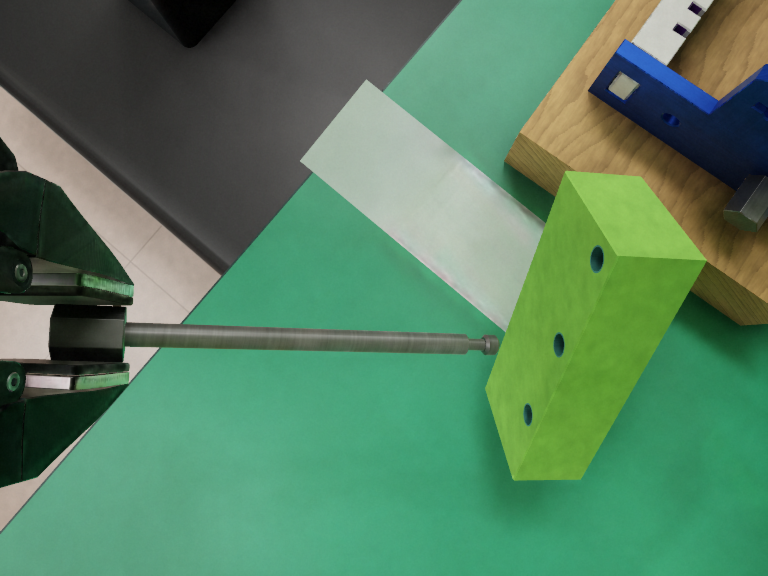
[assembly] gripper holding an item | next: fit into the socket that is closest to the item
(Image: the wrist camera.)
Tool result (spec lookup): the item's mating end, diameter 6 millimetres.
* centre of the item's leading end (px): (495, 345)
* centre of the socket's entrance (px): (558, 344)
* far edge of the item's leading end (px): (491, 344)
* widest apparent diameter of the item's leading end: 21 px
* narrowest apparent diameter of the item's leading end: 10 px
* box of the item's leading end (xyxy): [491, 334, 500, 355]
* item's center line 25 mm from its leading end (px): (416, 342)
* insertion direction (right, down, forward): [0.98, 0.04, 0.19]
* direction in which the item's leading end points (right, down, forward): [0.95, 0.05, 0.32]
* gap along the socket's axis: 19.0 mm
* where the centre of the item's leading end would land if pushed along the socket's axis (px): (556, 346)
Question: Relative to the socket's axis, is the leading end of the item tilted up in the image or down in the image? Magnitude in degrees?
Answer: down, 0.2°
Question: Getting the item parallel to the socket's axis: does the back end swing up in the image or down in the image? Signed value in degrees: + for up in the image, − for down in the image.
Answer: -0.2
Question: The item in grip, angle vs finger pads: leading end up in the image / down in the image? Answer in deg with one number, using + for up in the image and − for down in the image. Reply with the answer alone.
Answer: 0.6
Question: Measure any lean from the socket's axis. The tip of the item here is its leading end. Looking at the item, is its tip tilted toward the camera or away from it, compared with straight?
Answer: away
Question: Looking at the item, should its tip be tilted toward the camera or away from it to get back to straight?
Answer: toward
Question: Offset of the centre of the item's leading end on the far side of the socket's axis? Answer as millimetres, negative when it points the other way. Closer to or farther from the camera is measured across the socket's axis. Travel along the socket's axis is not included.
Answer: 1.5
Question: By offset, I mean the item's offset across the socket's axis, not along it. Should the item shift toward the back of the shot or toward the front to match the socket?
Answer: Toward the front
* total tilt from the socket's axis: 7.8°
